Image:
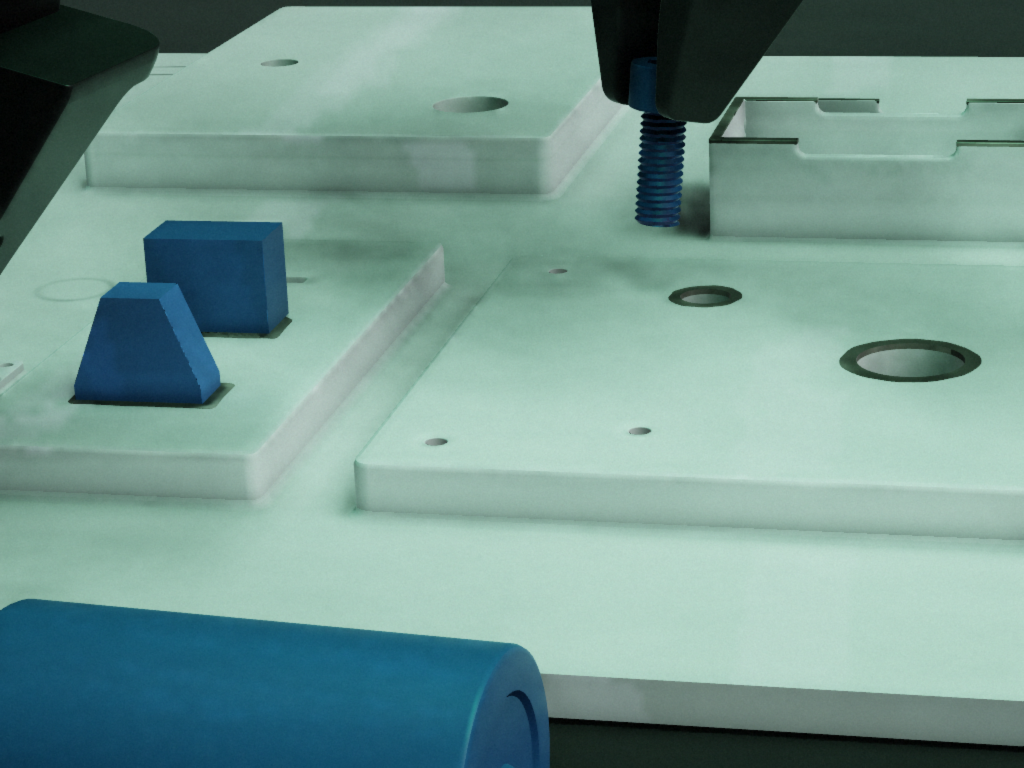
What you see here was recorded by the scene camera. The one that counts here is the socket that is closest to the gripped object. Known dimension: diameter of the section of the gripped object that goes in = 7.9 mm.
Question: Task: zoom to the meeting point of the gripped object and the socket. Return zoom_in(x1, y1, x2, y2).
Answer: zoom_in(570, 90, 830, 350)
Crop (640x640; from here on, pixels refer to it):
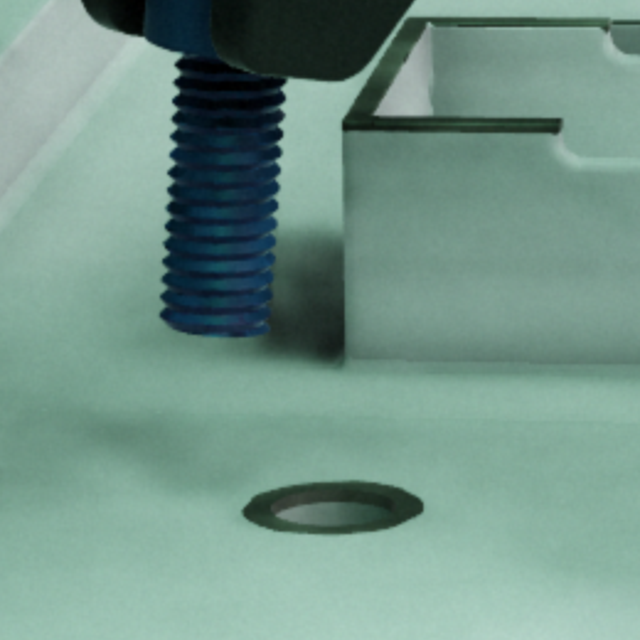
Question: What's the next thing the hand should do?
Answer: Tilt the gripped object's tail end 5 deg left and 2 deg to the near side, pivoting on its leading end. Move the gripped object 8 mm right and 3 mm to the near side. Then guide it straight in.
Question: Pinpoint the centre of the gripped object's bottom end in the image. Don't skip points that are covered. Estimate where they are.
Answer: (214, 325)
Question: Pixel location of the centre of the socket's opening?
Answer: (333, 507)
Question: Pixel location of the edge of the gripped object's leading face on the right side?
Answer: (271, 329)
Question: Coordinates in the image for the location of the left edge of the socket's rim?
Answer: (270, 509)
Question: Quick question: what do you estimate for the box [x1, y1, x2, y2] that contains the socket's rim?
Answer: [270, 489, 397, 526]
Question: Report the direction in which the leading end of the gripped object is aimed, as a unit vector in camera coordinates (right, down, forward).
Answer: [-0.05, 0.96, 0.28]
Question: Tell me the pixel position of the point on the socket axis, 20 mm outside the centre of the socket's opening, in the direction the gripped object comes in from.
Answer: (329, 231)
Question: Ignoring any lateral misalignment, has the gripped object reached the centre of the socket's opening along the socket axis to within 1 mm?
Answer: No
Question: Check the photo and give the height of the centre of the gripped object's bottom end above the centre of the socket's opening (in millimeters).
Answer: 13
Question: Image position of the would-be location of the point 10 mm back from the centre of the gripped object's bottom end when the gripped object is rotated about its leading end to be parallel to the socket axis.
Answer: (211, 186)
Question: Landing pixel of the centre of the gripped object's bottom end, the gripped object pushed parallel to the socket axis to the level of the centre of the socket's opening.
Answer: (218, 498)
